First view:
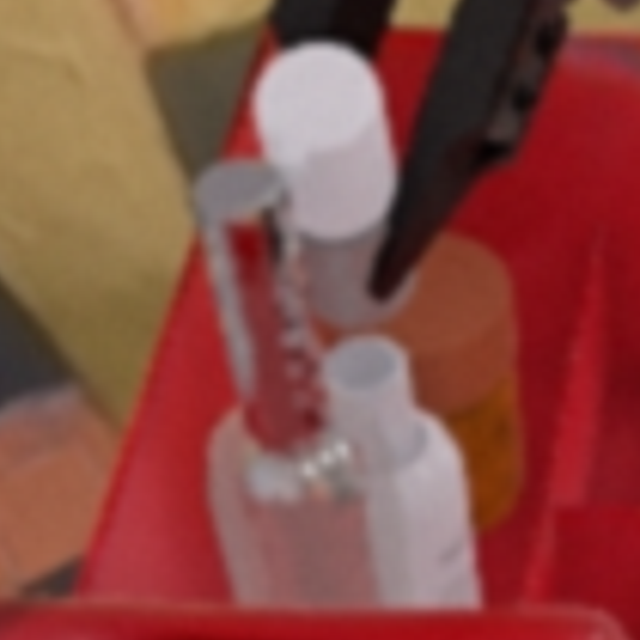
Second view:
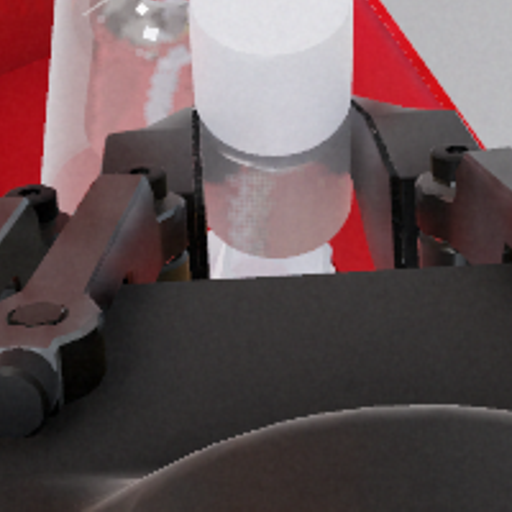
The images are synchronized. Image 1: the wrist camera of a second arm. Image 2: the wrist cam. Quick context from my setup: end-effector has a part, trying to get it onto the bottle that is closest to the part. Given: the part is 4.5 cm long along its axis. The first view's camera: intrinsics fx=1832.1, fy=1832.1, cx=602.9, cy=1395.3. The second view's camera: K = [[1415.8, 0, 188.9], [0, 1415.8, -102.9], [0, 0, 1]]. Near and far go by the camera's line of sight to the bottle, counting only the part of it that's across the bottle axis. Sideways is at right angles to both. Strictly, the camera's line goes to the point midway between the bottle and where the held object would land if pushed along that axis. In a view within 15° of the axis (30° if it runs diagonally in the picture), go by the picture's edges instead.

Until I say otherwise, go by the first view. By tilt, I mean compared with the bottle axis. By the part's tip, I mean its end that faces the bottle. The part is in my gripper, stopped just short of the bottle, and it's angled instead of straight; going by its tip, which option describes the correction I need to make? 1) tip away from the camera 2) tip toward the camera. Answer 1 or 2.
2
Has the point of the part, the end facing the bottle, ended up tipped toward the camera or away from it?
Away from it
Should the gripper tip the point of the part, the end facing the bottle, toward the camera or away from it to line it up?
Toward the camera
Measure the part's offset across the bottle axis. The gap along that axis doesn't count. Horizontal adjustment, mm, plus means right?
-2.3 mm
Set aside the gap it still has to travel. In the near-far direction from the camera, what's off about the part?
It's too near the camera.
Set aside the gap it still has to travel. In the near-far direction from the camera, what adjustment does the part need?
Move it farther from the camera.
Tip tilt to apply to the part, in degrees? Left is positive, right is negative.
+3°
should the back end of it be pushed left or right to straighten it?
right
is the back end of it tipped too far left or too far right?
left
